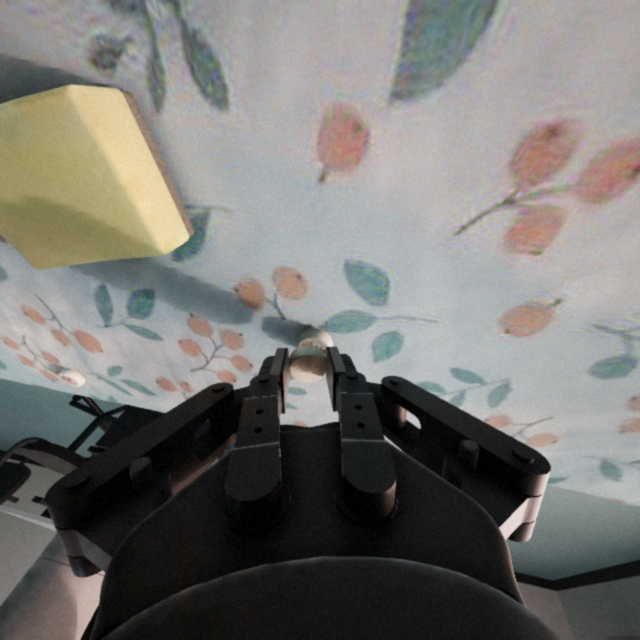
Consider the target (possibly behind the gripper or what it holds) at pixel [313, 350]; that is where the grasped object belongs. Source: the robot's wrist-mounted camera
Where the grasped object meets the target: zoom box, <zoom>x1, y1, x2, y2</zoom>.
<zoom>250, 300, 350, 400</zoom>
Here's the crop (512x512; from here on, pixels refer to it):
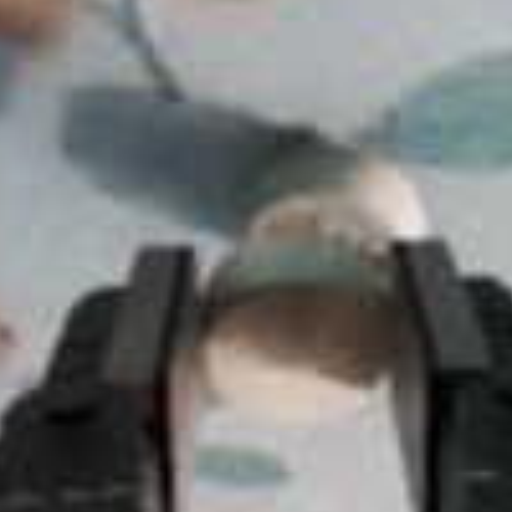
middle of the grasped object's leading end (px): [294, 302]
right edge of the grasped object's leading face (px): [384, 317]
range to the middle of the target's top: 17.5 cm
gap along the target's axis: 10.3 mm
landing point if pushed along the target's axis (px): [311, 245]
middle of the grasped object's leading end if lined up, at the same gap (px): [307, 313]
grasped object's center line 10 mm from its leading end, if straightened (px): [275, 363]
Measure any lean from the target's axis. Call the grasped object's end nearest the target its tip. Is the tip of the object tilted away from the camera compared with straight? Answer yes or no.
yes
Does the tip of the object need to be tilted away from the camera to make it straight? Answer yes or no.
no
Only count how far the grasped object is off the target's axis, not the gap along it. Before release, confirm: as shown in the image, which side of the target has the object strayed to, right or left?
Left
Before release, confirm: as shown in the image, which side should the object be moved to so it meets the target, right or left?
Right
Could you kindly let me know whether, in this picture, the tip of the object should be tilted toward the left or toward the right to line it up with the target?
The tip should be tilted toward the right.
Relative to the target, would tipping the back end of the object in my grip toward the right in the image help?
No
